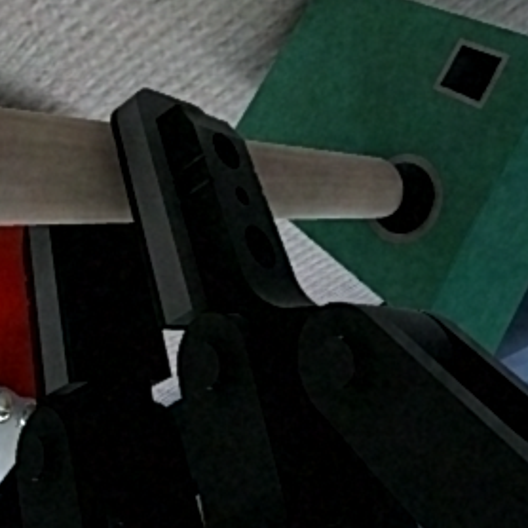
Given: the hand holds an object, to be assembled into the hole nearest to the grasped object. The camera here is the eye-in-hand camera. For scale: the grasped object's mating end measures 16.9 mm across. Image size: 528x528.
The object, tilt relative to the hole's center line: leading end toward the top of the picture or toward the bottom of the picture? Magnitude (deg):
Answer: 11° up

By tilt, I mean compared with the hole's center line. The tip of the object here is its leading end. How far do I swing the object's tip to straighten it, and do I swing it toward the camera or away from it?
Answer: 20°, toward the camera

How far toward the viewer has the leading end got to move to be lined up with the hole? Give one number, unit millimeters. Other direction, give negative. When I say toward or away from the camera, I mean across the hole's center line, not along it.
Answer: 3.2

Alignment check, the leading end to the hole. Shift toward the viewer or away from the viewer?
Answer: toward
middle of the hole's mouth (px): [402, 196]
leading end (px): [378, 186]
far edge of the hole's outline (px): [377, 180]
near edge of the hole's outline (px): [429, 214]
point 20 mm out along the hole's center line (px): [362, 171]
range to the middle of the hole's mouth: 24.2 cm
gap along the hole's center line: 7.3 mm
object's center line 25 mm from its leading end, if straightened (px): [327, 153]
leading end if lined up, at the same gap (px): [388, 187]
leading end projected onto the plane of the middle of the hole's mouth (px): [392, 195]
